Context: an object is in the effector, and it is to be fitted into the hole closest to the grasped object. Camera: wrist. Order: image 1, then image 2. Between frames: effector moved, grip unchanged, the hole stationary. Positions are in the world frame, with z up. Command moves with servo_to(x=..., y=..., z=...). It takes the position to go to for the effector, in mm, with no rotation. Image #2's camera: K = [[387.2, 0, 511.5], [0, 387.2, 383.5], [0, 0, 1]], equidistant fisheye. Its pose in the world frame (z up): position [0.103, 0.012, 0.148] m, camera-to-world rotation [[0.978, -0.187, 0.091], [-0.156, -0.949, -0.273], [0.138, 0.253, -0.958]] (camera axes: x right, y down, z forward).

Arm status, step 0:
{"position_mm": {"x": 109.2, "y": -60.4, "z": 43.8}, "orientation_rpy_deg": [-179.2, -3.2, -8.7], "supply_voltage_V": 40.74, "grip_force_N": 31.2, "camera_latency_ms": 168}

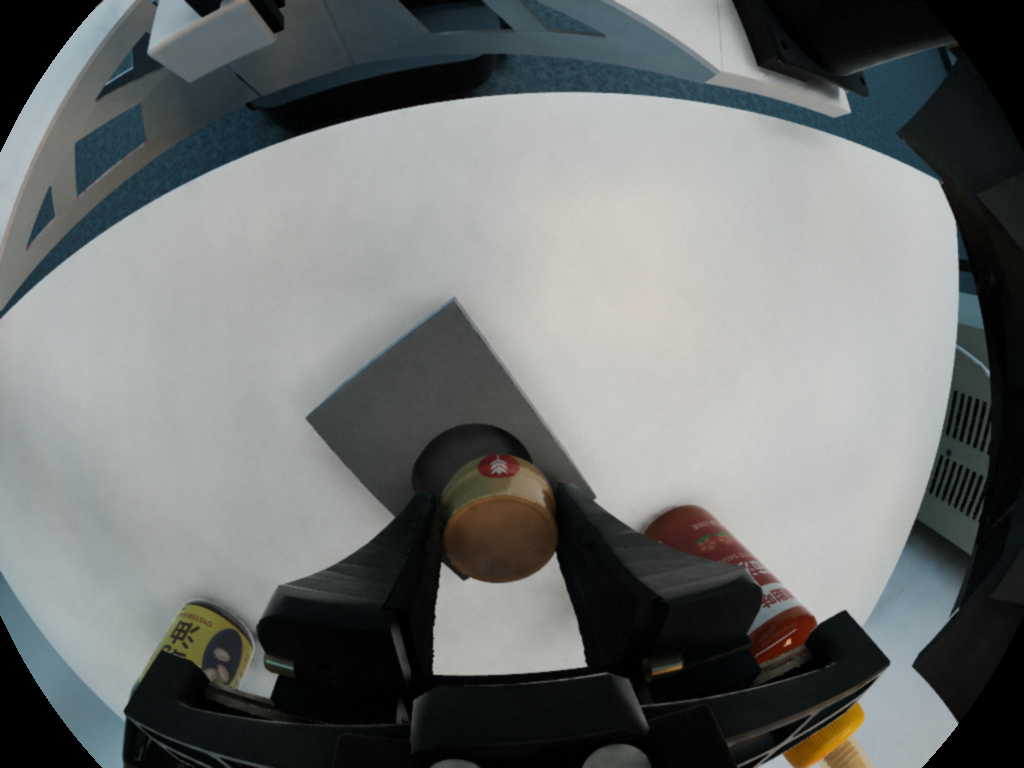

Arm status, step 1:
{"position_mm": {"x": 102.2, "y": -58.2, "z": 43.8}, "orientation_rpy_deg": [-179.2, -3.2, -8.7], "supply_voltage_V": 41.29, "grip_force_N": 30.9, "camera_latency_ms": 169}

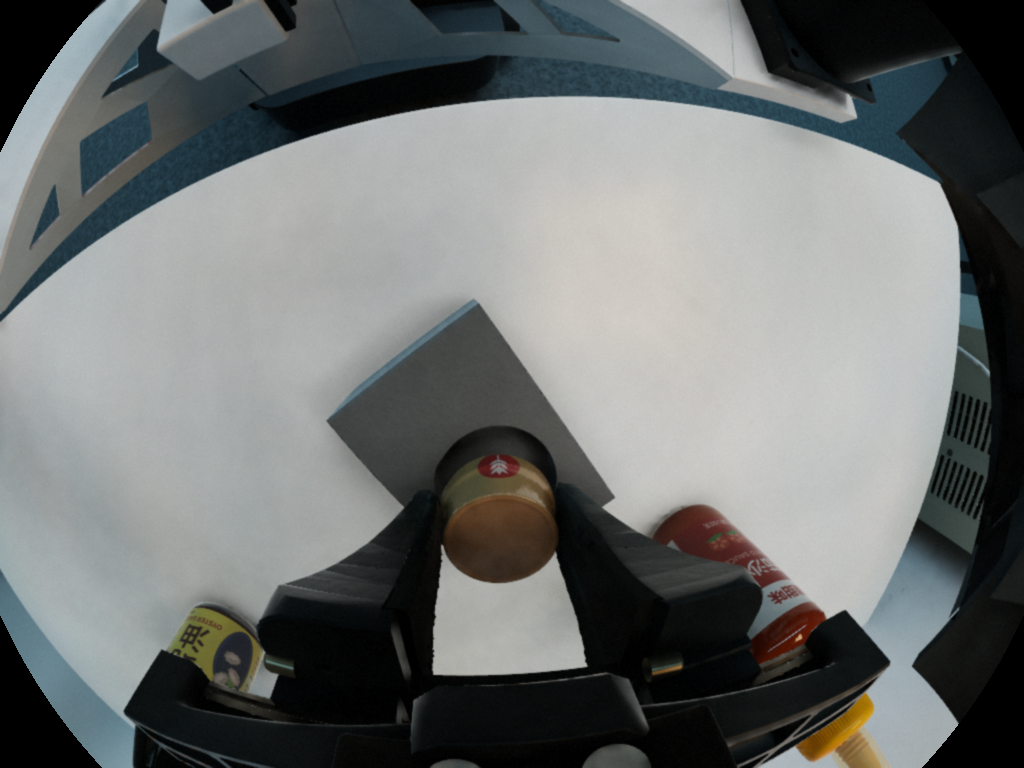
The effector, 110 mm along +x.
servo_to(x=212.2, y=-58.2, z=43.8)
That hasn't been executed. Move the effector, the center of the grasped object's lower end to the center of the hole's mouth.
servo_to(x=103.1, y=-53.0, z=40.4)
